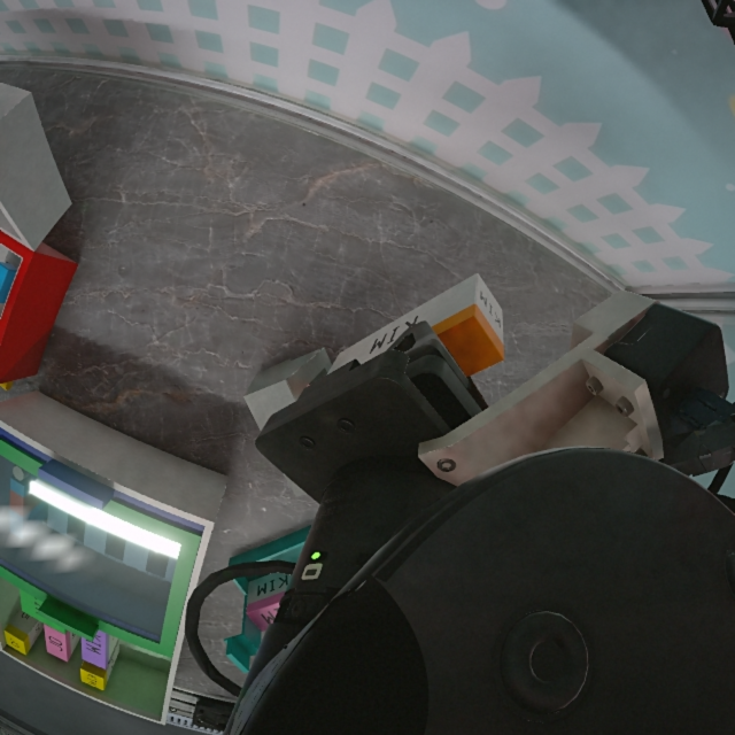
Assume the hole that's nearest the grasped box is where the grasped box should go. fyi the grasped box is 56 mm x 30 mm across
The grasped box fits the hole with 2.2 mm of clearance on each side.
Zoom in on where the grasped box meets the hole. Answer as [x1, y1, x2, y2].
[250, 230, 540, 520]
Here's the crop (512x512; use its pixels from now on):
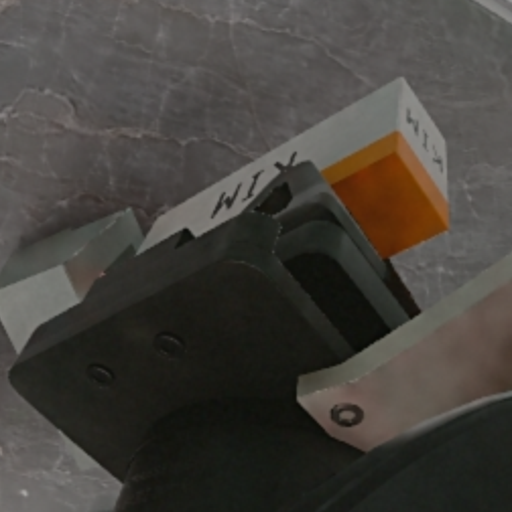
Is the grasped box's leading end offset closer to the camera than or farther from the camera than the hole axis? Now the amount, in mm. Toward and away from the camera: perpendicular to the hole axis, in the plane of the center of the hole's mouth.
Hard to tell from this view: probably between 2 mm farther and 12 mm farther. I'd look again from closer, or from another side.
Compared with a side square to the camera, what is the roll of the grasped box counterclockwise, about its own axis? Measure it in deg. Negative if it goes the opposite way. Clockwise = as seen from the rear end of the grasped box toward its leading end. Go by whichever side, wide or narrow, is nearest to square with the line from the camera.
24.3
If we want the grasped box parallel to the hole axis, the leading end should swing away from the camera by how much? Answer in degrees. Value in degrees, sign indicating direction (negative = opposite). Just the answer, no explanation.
-21.3
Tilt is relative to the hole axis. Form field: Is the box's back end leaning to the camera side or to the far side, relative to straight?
The back end leans 21.3° to the camera side.
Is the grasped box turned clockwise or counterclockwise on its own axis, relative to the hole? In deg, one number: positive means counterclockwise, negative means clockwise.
14.8
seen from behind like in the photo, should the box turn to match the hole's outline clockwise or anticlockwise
clockwise
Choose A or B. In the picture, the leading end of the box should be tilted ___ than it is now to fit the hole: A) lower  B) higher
B
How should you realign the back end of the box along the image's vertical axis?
Tilt it down
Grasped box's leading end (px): [158, 283]
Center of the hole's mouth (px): [130, 300]
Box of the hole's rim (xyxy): [89, 242, 163, 370]
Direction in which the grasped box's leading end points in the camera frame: [-0.73, 0.39, 0.56]
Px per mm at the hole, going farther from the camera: 0.9
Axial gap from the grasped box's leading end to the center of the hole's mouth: 12 mm
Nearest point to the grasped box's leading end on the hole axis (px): [157, 291]
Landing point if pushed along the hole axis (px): [132, 292]
